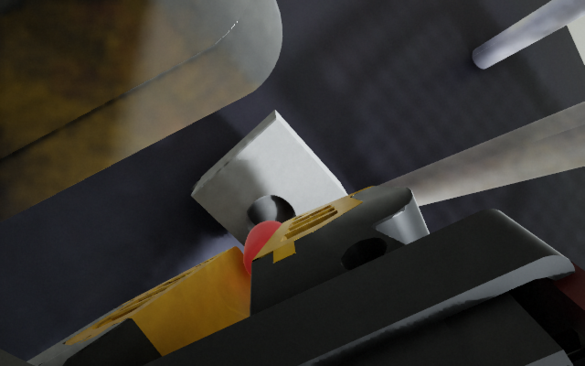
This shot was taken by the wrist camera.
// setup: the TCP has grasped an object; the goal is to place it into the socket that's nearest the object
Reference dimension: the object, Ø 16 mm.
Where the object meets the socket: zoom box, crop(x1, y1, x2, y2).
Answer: crop(220, 180, 340, 300)
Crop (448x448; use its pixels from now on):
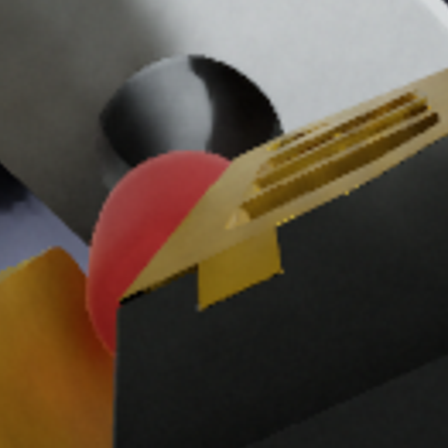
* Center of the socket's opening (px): (189, 145)
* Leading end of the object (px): (189, 236)
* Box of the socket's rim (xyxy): [93, 55, 283, 232]
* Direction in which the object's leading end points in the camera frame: [-0.01, -0.23, 0.97]
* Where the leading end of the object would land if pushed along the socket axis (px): (188, 189)
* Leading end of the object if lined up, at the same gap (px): (190, 189)

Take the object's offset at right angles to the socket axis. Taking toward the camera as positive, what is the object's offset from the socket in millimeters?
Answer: -4.5 mm

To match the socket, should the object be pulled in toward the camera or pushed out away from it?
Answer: Pulled in

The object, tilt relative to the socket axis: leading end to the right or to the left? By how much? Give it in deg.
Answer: Right, 3°
